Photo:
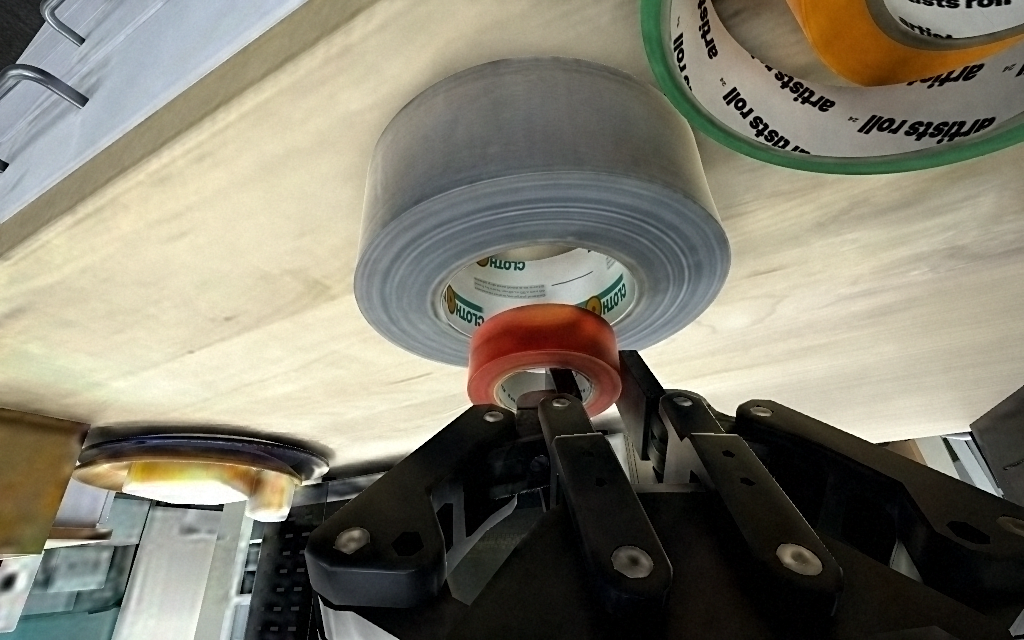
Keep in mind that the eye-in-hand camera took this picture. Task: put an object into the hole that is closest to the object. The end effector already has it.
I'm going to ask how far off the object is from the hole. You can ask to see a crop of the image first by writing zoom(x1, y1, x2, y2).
zoom(310, 120, 680, 490)
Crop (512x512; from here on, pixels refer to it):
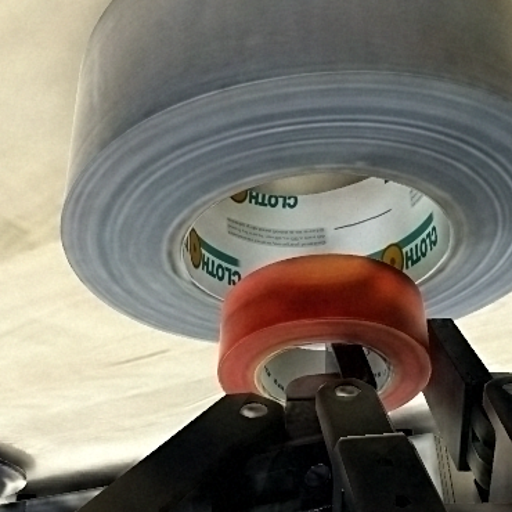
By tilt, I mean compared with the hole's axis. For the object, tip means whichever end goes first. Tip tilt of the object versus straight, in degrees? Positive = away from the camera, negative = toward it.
+10°
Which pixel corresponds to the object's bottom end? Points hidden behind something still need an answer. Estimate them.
[322, 317]
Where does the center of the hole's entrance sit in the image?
[316, 255]
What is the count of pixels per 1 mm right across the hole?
3.6
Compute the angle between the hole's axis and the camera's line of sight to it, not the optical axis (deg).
60 degrees
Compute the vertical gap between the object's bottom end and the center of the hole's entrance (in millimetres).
18.5 mm
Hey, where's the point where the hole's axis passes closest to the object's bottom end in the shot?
[320, 315]
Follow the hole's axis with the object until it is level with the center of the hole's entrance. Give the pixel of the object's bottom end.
[317, 257]
